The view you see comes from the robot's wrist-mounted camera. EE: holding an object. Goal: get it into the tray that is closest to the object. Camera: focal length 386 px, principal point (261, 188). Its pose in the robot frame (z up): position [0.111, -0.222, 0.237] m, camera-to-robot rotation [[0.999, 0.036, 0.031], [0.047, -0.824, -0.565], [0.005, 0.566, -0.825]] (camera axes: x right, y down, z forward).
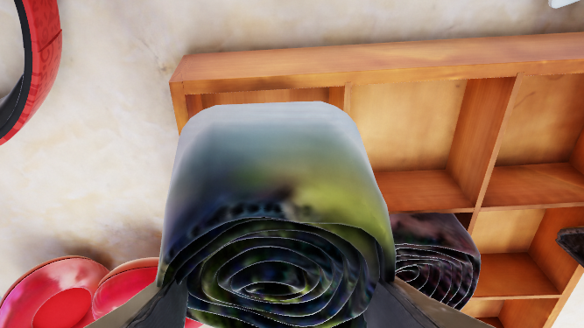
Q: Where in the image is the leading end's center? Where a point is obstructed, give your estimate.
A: (269, 176)
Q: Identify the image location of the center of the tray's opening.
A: (268, 160)
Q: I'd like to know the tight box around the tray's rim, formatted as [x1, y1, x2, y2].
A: [184, 85, 345, 220]
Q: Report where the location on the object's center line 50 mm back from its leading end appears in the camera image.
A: (271, 267)
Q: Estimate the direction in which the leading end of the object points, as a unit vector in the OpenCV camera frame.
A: [0.00, -0.69, 0.72]
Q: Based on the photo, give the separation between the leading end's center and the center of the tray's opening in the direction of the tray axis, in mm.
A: 37.4 mm
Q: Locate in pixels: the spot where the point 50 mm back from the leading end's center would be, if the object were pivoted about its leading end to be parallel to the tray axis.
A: (272, 252)
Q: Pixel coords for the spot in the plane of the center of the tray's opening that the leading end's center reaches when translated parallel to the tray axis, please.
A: (268, 139)
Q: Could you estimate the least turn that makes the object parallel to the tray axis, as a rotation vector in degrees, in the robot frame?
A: [-9, 0, 0]
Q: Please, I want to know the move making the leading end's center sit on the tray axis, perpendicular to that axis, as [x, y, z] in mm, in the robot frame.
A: [0.8, -13.3, 0.0]
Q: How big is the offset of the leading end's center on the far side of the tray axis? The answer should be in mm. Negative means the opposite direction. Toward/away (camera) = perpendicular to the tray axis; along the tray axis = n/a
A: -13.3
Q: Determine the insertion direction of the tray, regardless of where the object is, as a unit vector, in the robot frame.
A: [0.00, 0.00, -1.00]
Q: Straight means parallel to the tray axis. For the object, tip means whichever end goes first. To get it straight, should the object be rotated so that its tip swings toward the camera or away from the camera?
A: Away from the camera
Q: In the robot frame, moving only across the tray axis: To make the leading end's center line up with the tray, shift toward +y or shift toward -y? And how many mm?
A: -y, 13.3 mm
